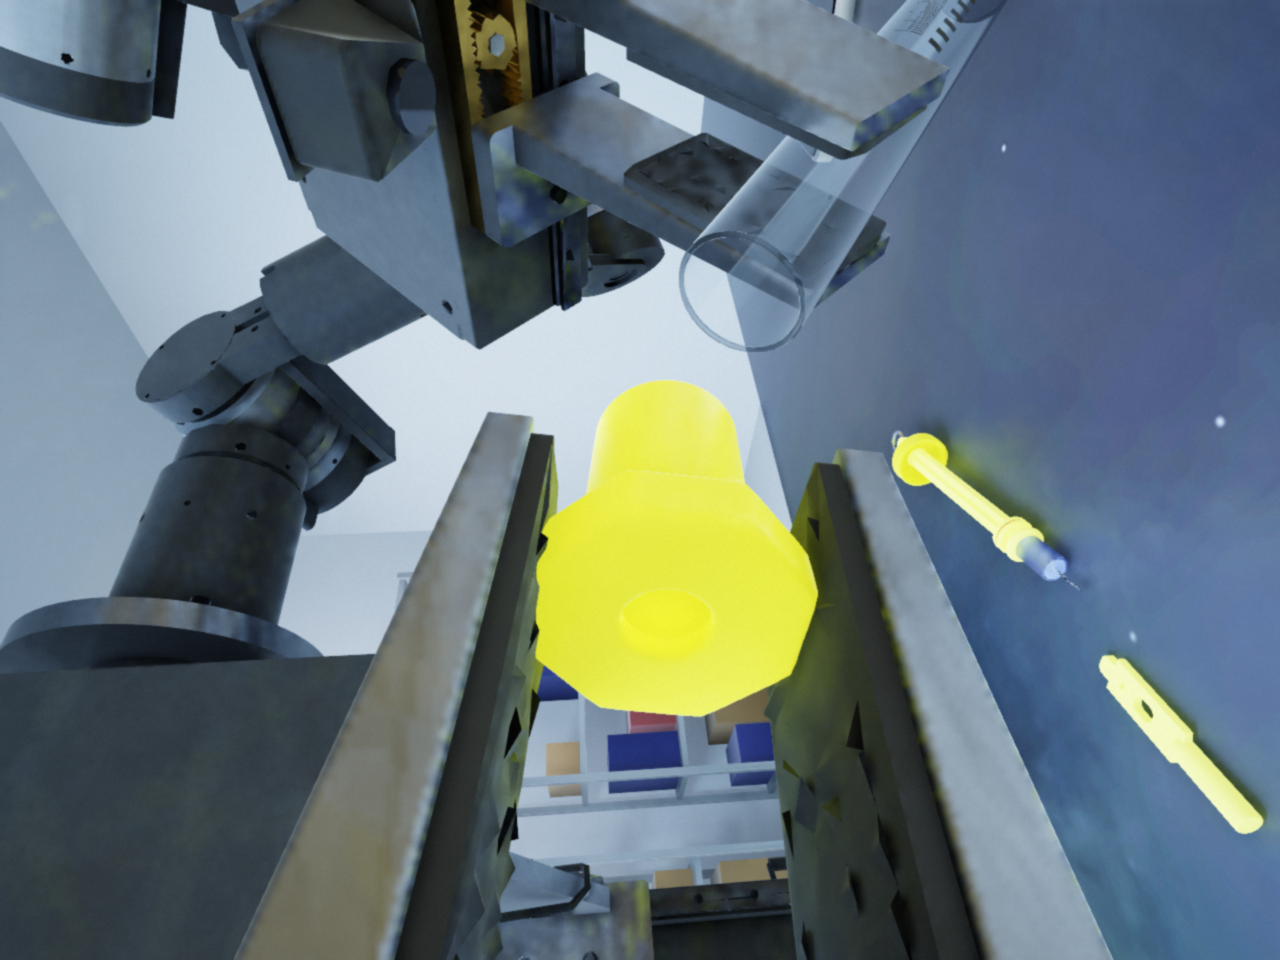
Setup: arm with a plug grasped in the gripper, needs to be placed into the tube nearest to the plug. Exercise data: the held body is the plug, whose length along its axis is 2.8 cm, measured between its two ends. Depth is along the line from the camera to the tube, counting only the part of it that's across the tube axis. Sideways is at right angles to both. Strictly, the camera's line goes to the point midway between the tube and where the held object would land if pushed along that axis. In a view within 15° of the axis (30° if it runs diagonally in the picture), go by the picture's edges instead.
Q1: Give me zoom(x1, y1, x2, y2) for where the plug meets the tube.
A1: zoom(410, 80, 980, 650)
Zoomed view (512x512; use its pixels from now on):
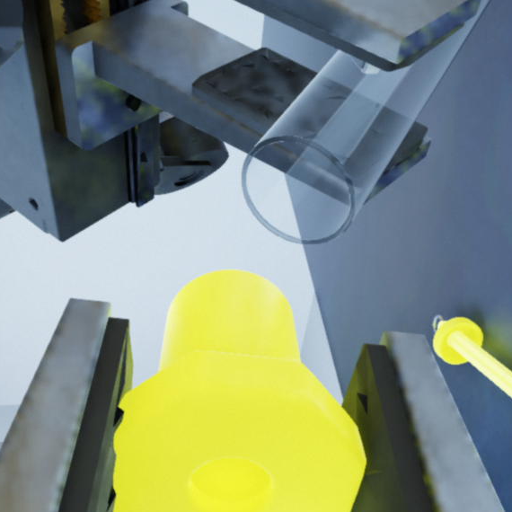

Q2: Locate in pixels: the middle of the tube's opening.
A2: (295, 194)

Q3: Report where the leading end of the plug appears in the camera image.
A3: (229, 324)

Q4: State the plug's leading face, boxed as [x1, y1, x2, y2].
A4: [166, 267, 293, 375]

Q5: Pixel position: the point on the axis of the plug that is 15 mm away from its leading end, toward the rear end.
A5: (230, 398)

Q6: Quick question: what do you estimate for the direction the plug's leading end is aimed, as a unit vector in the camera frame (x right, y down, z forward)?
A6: [0.03, -0.57, 0.82]

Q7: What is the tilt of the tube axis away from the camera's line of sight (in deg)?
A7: 41

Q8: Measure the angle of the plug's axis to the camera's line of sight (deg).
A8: 32

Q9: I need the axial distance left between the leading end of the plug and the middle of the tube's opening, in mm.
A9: 28.3

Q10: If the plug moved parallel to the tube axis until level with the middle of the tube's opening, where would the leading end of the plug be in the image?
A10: (316, 201)

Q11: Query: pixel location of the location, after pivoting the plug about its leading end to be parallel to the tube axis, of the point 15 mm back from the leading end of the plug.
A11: (169, 410)

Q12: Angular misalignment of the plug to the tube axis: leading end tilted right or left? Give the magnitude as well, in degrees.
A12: 17° left

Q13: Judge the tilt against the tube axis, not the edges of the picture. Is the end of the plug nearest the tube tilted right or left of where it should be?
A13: left

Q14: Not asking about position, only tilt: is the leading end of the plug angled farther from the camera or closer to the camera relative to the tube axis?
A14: farther

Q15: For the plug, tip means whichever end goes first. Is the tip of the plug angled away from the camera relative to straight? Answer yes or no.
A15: yes
